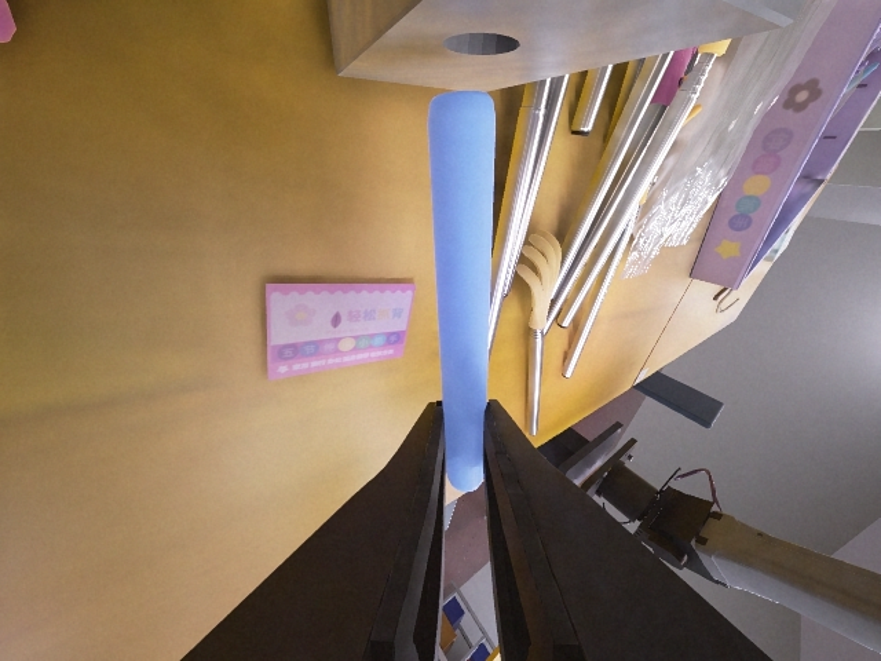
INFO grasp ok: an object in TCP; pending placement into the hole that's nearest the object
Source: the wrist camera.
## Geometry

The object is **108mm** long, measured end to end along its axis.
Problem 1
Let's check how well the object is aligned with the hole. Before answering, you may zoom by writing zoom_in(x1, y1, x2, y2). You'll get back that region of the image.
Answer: zoom_in(260, 0, 690, 430)
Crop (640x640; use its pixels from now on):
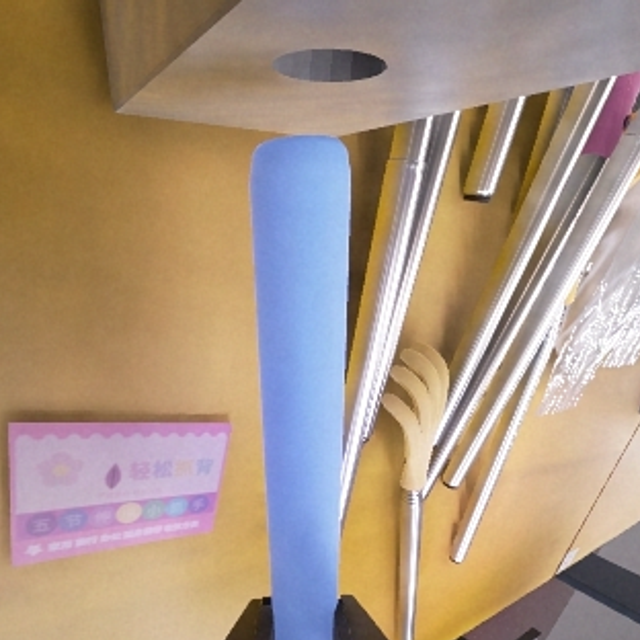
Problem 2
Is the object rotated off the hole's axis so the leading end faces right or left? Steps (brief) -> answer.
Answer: Leading end at (298, 145)
50 mm back along its center line: (303, 502)
If it were straight, that would be at (280, 491)
The difference has a component of 23.1 px right
At about 5.58 px/mm, that's 23.1 / 5.58 = 4.1 mm
Its tail end leans asin(4.1 / 50) = 5° that way, so its leading end points left
Answer: left
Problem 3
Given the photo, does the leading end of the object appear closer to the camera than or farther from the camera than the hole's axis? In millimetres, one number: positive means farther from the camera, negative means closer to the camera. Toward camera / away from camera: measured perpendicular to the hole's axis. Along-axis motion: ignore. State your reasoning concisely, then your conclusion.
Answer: Leading end at (298, 145), hole at (329, 67)
Gap along the axis ≈ 7.7 mm
Pushed straight in, it lands at (303, 59)
Its miss has a component of 7.5 px closer to the camera
Scale that way ≈ 2.59 px/mm
Offset = 7.5 / 2.59 = 2.9 mm
Answer: -2.9
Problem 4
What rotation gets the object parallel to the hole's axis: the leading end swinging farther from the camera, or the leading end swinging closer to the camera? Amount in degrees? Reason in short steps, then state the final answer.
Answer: If it were straight, the object would be seen about 84° from end-on
It's seen about 79° from end-on
Its tail end leans 84 - 79 = 5° closer to the camera, so its leading end points farther from the camera
Answer: 5° closer
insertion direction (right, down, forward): [0.03, -0.85, -0.53]
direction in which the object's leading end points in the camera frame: [-0.05, -0.89, -0.46]
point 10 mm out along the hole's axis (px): (321, 171)
